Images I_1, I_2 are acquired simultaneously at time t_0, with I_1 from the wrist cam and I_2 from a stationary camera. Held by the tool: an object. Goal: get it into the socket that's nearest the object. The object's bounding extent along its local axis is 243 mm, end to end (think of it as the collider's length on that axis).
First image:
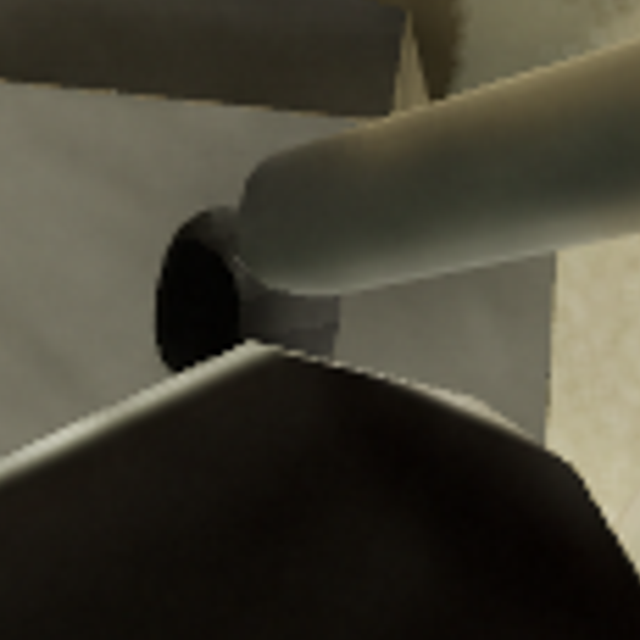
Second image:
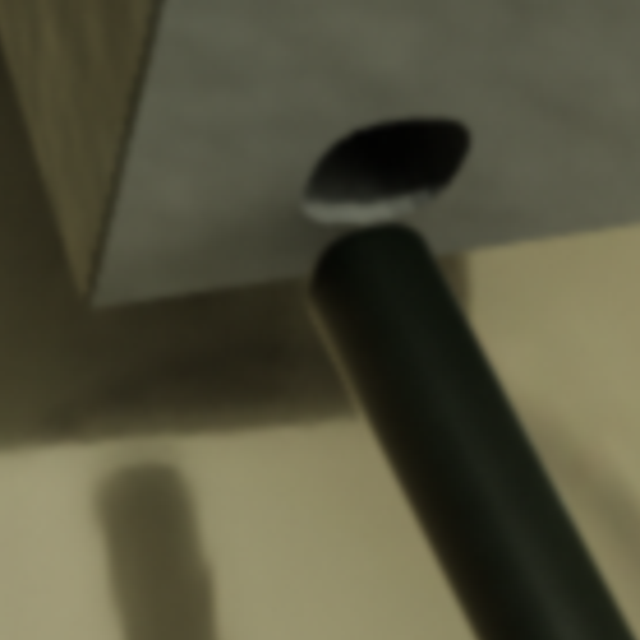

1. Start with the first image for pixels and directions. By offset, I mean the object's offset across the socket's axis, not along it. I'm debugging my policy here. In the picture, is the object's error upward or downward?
Upward
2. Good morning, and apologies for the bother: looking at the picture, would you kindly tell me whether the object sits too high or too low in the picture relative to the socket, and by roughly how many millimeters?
Too high, by 4 mm
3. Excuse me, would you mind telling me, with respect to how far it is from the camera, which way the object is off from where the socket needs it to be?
Too far from the camera
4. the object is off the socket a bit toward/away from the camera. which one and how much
away, 3 mm
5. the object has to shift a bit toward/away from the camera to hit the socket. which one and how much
toward, 3 mm
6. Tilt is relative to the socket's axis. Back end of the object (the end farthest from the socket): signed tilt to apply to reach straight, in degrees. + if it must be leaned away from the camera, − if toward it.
5.8°
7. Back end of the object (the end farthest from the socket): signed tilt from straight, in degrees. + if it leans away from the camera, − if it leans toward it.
-5.8°
